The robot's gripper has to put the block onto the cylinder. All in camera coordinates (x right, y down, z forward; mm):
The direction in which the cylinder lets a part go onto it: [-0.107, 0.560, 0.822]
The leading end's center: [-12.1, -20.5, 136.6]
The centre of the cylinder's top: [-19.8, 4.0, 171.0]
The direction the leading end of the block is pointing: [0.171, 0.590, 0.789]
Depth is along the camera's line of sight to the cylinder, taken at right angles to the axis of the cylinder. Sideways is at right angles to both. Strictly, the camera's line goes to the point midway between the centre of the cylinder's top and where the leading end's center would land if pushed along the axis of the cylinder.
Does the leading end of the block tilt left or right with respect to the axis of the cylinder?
Right

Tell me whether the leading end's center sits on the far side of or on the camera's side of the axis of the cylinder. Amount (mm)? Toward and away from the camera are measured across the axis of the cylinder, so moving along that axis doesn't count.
Far side, 0.8 mm

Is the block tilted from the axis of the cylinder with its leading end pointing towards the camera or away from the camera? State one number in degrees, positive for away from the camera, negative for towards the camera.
-3.0

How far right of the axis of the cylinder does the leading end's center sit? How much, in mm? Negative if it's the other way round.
3.1
